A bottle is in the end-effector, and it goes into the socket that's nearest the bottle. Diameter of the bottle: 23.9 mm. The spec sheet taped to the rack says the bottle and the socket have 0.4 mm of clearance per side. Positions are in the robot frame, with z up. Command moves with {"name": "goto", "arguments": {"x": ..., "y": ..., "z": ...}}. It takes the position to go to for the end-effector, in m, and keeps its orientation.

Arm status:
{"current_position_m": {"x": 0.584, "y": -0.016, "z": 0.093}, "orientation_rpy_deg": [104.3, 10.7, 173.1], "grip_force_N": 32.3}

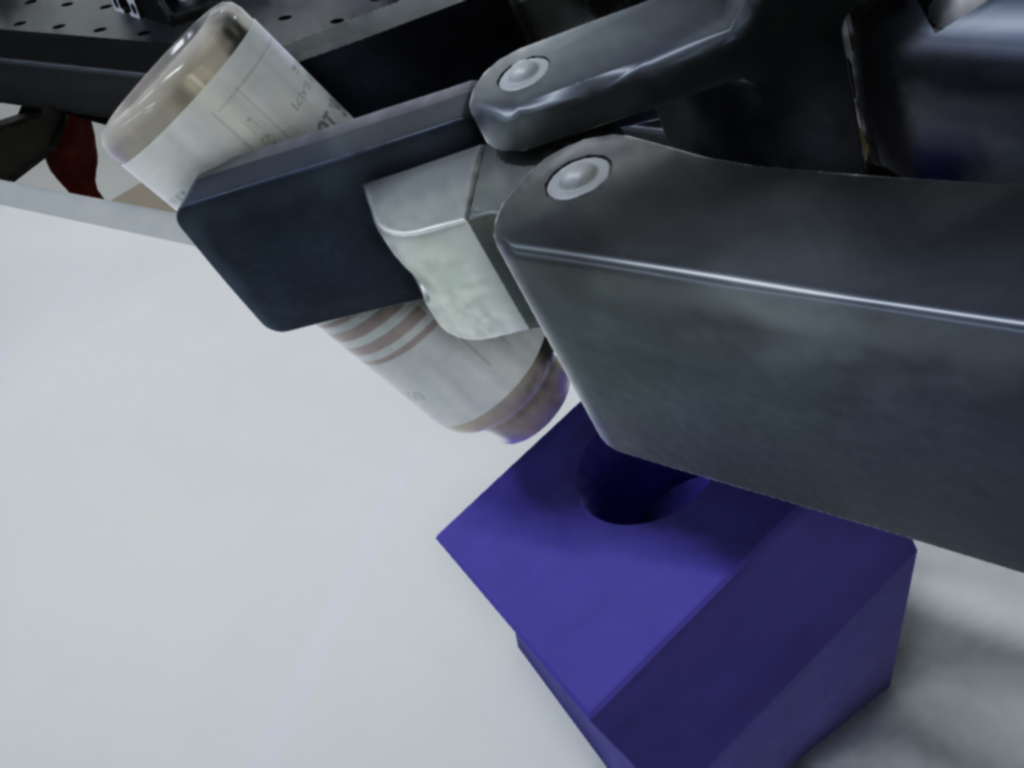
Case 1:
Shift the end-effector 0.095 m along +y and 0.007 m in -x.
{"name": "goto", "arguments": {"x": 0.577, "y": 0.079, "z": 0.093}}

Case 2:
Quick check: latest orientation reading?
[104.3, 10.7, 173.1]
